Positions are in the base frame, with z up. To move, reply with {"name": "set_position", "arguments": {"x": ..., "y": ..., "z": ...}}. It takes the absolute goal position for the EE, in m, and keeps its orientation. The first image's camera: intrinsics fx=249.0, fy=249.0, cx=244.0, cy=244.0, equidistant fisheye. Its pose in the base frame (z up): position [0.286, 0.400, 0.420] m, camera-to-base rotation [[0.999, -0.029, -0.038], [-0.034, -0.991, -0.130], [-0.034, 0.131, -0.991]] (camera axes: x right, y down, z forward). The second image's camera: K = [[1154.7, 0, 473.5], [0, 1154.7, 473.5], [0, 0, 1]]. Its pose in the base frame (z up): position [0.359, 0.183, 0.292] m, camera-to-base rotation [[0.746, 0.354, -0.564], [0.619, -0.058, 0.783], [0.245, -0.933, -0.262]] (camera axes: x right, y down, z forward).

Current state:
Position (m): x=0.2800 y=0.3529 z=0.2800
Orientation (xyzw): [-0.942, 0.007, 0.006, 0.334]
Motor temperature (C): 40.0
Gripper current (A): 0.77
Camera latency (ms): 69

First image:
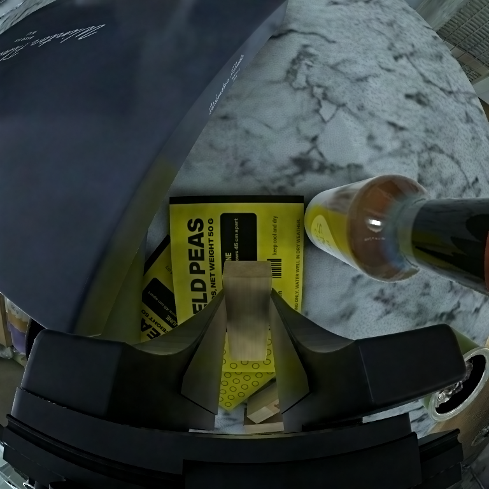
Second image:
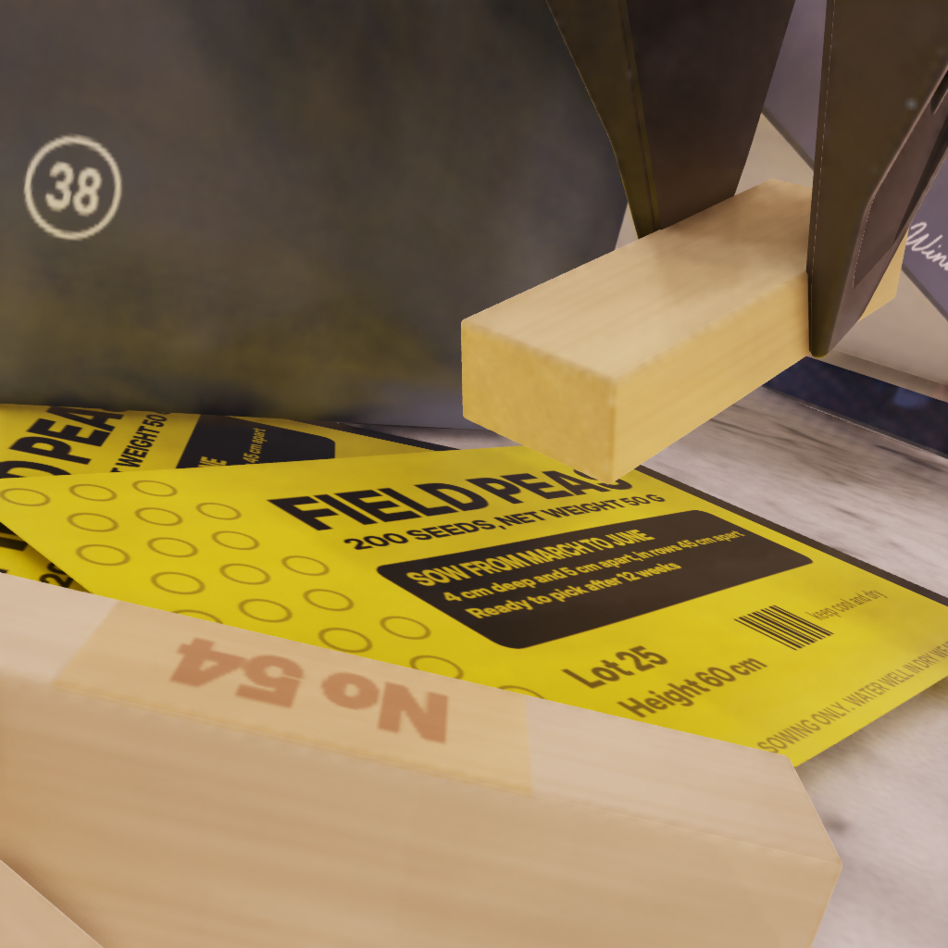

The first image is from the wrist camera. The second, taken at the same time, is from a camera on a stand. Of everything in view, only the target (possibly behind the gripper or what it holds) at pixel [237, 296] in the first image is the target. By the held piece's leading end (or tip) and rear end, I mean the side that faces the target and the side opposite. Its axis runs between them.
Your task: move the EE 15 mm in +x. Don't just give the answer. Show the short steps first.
Now at x=0.2800 y=0.3529 z=0.2800
Move by x=0.0150 y=0.0000 z=0.0000
x: 0.2800 + 0.0150 = 0.2950
y: 0.3529 + 0.0000 = 0.3529
z: 0.2800 + 0.0000 = 0.2800
Answer: {"name": "set_position", "arguments": {"x": 0.2950, "y": 0.3529, "z": 0.2800}}
